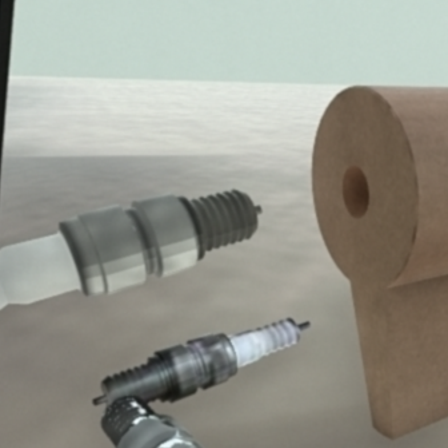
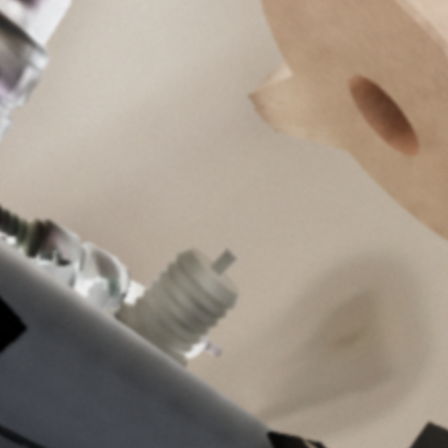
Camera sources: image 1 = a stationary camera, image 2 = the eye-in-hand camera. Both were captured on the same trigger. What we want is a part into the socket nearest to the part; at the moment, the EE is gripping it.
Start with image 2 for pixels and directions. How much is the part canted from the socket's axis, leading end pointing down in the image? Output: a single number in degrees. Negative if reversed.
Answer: -4
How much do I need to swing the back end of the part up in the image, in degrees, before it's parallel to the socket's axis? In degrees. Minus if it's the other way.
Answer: 4
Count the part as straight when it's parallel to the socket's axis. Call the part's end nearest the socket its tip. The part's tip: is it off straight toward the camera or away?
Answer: Toward, by 9°.
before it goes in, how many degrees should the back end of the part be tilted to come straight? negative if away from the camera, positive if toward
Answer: +9°
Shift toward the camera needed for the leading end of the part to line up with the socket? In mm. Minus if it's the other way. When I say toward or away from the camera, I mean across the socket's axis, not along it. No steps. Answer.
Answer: 1.6
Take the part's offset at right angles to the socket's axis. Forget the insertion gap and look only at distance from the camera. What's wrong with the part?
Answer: Too far from the camera.
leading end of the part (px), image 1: [261, 208]
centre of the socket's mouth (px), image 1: [355, 192]
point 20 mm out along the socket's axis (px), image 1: [292, 199]
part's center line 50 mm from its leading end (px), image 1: [47, 267]
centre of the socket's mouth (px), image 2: [383, 116]
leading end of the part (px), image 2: [233, 251]
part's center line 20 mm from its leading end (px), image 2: [152, 336]
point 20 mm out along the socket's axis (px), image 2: [278, 212]
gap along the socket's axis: 29.1 mm
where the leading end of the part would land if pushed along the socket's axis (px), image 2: [379, 118]
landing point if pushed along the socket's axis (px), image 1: [356, 197]
